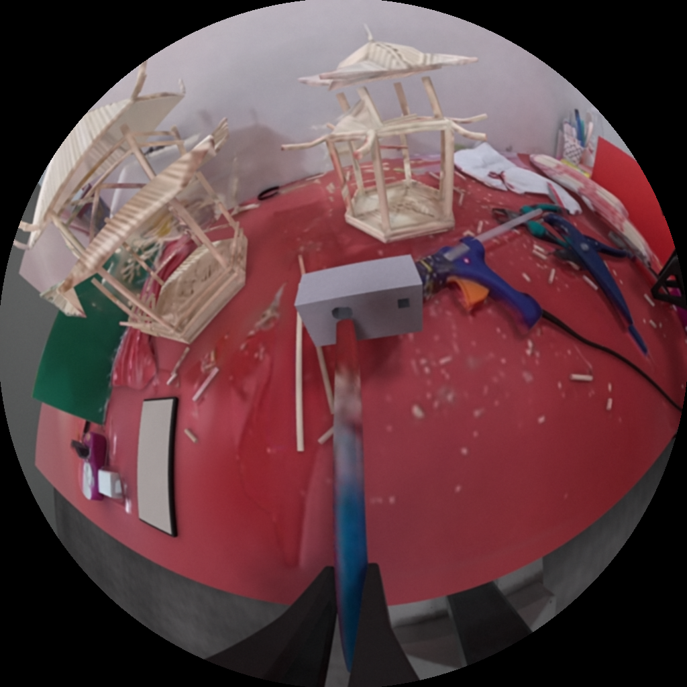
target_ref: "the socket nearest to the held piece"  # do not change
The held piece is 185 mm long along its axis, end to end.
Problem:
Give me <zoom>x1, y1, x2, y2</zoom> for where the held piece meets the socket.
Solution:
<zoom>310, 290, 410, 390</zoom>
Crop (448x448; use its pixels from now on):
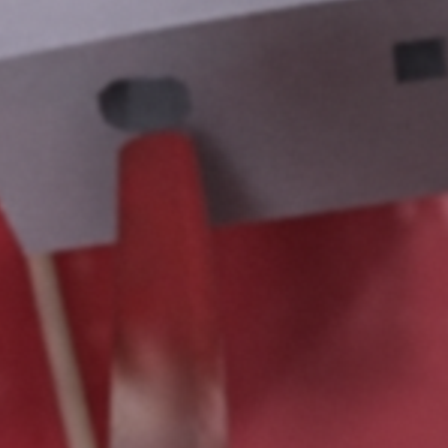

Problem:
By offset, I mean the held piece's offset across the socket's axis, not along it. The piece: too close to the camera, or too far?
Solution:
Too far

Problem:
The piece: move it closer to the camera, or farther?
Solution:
Closer
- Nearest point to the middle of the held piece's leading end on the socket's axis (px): (144, 127)

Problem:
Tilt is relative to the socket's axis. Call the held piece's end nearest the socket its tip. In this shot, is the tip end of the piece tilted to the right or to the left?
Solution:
It's tilted to the left.

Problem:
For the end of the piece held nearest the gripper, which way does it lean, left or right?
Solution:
right
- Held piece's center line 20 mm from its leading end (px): (164, 289)
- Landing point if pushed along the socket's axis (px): (158, 130)
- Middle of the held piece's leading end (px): (157, 153)

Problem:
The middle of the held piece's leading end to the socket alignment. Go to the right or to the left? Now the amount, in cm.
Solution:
0.17 cm left

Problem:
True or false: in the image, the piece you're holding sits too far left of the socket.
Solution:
False
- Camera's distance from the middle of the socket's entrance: 13.3 cm
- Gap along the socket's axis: 0.42 cm

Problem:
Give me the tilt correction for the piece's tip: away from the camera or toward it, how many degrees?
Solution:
Away from the camera, 5.5°
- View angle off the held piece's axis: 50.8°
